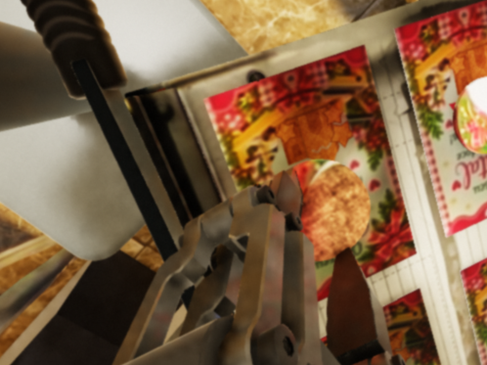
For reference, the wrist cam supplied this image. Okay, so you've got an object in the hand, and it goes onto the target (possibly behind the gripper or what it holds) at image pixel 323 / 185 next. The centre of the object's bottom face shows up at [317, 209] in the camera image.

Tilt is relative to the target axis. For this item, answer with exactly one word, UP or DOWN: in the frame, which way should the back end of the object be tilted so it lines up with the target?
UP
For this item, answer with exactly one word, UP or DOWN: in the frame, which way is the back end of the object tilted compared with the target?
DOWN
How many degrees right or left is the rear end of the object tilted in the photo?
7° left.
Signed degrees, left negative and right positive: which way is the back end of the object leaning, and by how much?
-7°
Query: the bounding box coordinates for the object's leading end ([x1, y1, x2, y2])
[265, 159, 367, 257]
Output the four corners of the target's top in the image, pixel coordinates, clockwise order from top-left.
[201, 95], [365, 44], [417, 256], [283, 318]
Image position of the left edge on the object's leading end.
[264, 211]
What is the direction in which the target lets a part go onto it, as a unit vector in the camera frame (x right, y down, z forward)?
[-0.26, -0.15, 0.95]
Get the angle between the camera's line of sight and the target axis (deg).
25°
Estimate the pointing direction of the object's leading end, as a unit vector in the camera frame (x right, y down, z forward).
[-0.13, -0.20, 0.97]
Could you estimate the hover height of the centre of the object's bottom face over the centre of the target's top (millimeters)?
38.1 mm
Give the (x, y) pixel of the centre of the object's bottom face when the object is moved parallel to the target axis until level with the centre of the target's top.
[299, 188]
